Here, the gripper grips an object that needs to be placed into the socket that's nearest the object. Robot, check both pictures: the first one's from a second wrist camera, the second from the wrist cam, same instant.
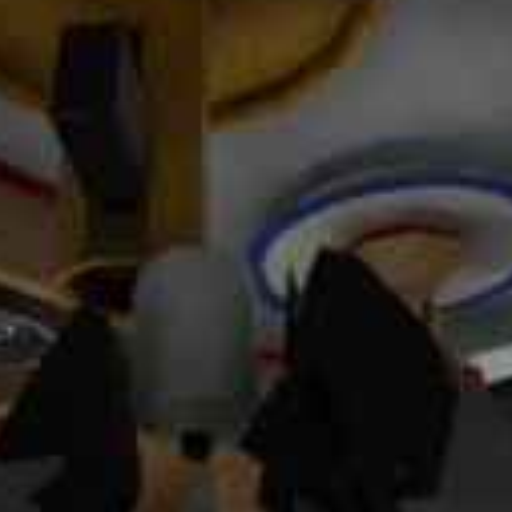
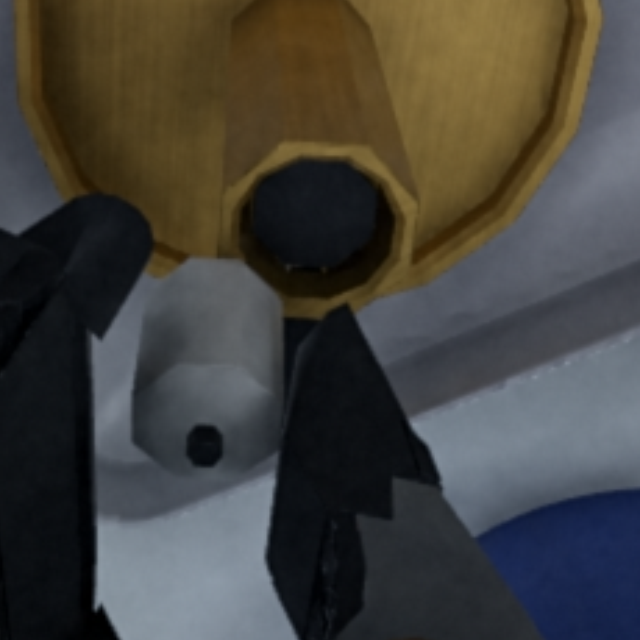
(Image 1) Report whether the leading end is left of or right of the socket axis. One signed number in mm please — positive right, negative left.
9.7
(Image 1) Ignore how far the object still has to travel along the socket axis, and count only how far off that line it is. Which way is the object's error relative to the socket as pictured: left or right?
Right
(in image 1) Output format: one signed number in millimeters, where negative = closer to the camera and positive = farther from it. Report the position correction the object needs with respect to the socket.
11.4
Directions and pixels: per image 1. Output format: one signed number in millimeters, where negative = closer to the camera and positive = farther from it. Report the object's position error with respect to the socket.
-11.4
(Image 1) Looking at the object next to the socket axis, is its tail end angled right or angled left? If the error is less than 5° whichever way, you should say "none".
none
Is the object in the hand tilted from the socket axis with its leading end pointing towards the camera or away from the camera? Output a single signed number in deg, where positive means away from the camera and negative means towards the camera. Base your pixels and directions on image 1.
5
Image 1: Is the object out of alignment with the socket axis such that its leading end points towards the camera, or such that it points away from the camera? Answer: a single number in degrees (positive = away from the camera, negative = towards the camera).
5
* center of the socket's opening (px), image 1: (130, 294)
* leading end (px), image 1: (197, 272)
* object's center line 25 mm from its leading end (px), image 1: (196, 443)
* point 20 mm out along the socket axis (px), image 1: (125, 420)
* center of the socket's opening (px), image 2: (316, 235)
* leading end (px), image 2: (213, 306)
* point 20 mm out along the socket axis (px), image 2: (325, 322)
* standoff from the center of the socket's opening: 1.6 mm
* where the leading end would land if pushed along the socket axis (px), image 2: (214, 300)
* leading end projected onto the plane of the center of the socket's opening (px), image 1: (197, 262)
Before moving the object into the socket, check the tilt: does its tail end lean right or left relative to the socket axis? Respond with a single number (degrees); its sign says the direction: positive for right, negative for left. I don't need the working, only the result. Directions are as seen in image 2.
-1
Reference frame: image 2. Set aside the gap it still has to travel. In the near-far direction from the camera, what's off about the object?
It's too far from the camera.
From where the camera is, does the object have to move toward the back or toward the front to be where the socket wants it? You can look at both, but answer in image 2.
front
